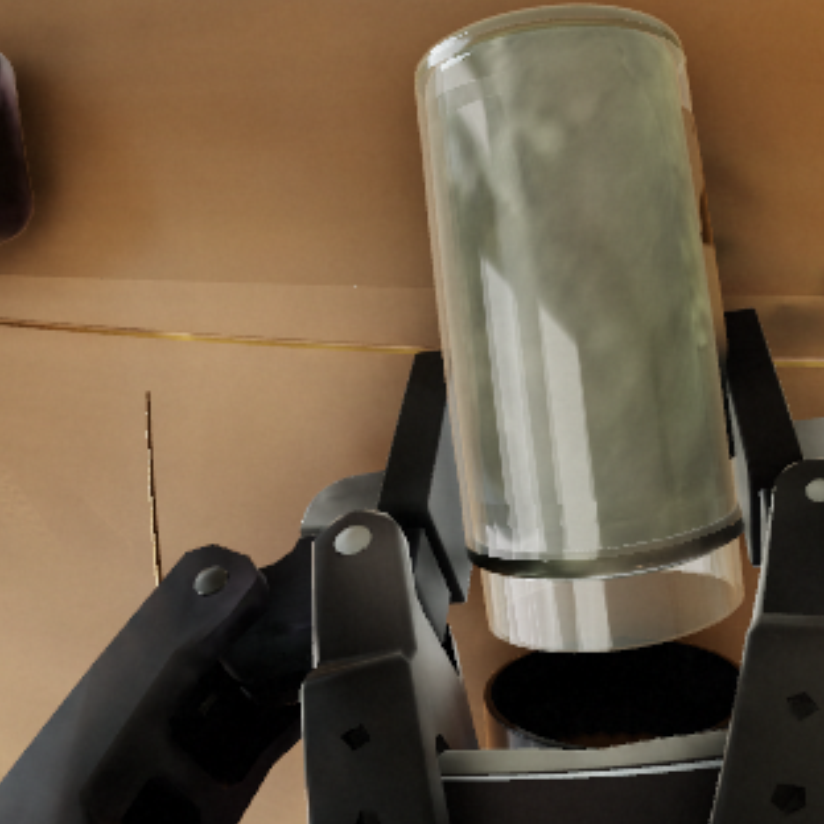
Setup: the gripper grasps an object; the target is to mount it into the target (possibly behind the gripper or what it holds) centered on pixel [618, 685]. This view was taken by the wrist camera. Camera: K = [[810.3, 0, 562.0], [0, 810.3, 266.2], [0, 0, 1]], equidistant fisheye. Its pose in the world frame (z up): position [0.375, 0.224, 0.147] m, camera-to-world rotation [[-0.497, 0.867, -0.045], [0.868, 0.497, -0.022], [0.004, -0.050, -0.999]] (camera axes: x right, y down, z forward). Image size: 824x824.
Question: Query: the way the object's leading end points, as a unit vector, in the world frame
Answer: [0.80, 0.60, 0.06]

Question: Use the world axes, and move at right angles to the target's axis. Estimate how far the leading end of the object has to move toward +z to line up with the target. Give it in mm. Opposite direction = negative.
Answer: -4

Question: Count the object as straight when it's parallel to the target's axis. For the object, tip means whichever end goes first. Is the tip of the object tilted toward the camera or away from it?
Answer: toward

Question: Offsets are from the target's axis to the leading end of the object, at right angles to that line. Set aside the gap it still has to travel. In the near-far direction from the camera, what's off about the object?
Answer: It's too near the camera.

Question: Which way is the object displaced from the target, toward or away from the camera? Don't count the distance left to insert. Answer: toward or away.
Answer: toward

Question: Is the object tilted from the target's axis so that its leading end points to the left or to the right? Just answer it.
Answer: right

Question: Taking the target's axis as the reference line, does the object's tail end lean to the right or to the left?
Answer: left

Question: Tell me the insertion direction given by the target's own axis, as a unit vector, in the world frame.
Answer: [0.85, 0.52, 0.01]

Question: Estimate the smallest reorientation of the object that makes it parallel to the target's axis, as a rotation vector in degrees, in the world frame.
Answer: [-2, 3, -5]
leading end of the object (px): (615, 605)
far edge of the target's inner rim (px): (617, 637)
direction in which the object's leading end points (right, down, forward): [0.12, 0.99, -0.11]
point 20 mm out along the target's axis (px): (616, 575)
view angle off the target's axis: 63.5°
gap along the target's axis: 16 mm
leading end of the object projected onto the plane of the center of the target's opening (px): (616, 695)
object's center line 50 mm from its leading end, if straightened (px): (609, 286)
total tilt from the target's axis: 6.4°
